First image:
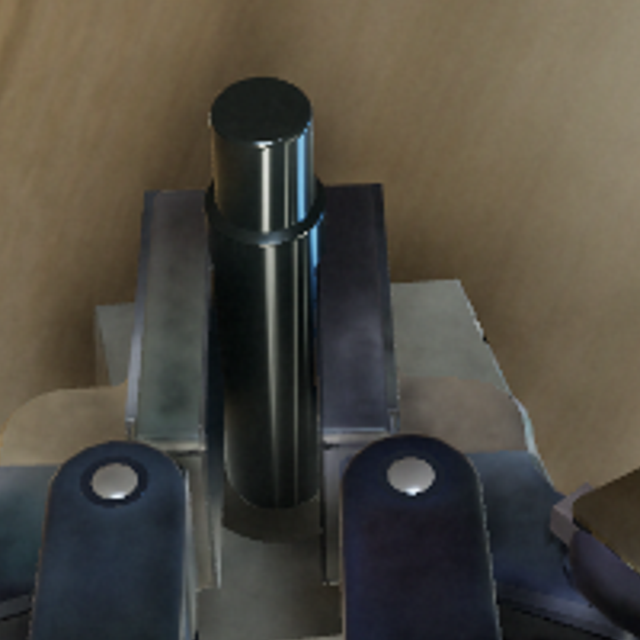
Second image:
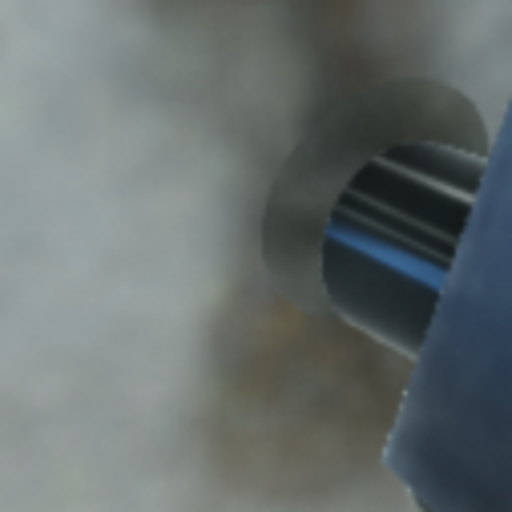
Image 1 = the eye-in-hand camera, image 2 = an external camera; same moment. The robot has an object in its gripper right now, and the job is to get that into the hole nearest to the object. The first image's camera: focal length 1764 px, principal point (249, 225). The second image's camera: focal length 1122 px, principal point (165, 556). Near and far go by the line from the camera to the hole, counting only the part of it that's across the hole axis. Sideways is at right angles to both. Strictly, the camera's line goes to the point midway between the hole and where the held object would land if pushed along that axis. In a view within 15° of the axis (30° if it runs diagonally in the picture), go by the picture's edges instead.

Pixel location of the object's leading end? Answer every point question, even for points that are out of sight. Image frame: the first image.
(278, 467)

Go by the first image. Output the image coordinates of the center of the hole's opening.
(273, 492)

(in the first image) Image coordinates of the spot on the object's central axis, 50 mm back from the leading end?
(263, 158)

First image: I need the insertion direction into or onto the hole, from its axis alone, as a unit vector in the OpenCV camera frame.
[-0.04, 0.83, 0.56]

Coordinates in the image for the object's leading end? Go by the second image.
(396, 238)

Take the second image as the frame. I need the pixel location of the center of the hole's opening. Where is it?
(377, 206)

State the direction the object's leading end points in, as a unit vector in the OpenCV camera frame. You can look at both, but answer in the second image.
[-0.47, -0.48, 0.74]

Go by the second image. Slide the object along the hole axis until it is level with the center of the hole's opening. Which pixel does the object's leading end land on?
(370, 212)

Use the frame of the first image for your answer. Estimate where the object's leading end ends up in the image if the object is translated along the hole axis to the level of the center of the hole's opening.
(276, 489)

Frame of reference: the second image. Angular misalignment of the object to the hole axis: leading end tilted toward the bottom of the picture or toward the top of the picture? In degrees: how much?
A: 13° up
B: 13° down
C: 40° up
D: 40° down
B

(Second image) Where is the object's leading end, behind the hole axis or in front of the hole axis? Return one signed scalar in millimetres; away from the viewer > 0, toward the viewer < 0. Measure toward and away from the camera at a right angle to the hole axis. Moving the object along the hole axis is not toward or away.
-0.1

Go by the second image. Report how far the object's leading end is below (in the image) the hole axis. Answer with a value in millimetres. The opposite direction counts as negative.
+0.6

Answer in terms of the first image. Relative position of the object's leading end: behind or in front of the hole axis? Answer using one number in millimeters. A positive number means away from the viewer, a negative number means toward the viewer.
+0.4
